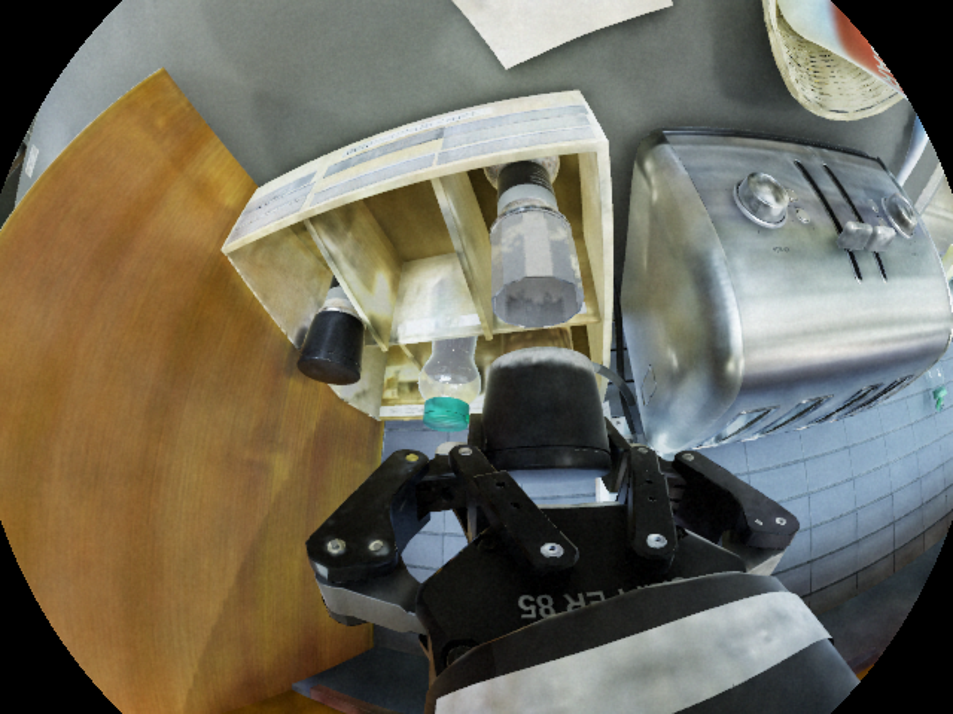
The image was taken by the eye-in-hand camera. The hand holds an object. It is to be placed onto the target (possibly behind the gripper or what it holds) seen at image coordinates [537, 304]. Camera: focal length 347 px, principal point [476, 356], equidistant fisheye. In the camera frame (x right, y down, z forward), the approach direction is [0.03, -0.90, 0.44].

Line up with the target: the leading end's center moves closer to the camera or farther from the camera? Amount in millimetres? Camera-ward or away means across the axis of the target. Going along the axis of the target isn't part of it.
Closer, 2.1 mm
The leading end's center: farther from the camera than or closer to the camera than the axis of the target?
Farther
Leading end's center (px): [540, 369]
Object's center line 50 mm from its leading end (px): [542, 474]
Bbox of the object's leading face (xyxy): [489, 345, 592, 388]
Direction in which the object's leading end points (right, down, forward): [0.05, -0.90, 0.43]
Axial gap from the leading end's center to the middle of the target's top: 36.3 mm
